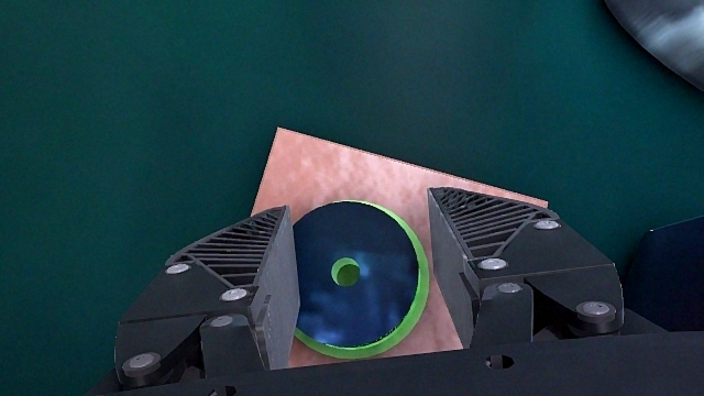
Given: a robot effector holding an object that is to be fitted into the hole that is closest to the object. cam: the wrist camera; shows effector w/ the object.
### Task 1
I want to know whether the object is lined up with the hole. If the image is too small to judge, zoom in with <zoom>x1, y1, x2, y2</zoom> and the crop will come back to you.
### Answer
<zoom>210, 146, 460, 396</zoom>
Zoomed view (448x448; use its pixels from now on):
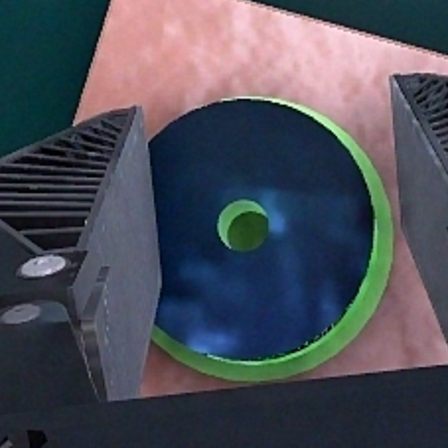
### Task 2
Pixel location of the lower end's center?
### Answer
(250, 235)
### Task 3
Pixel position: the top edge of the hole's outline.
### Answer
(253, 111)
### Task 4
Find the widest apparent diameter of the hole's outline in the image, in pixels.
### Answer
253
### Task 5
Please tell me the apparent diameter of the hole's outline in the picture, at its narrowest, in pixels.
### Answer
248
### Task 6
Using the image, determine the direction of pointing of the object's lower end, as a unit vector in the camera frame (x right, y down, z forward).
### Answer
[0.08, 0.23, 0.97]
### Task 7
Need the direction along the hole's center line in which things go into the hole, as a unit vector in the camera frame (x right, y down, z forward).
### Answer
[-0.05, 0.18, 0.98]
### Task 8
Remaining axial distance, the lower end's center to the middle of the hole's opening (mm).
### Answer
Unclear from nearly end-on: about 0 to 11 mm. A side view would help.
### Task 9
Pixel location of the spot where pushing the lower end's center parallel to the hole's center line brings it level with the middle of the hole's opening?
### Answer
(249, 236)
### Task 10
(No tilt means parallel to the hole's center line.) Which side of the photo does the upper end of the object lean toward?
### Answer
The left.
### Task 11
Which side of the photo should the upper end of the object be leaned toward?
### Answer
The right.
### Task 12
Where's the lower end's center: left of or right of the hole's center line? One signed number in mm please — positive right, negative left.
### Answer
-1
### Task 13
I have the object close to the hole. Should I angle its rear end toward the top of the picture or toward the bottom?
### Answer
Bottom
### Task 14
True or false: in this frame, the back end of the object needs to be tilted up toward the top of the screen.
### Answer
False
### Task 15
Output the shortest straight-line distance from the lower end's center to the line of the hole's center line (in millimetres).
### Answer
1
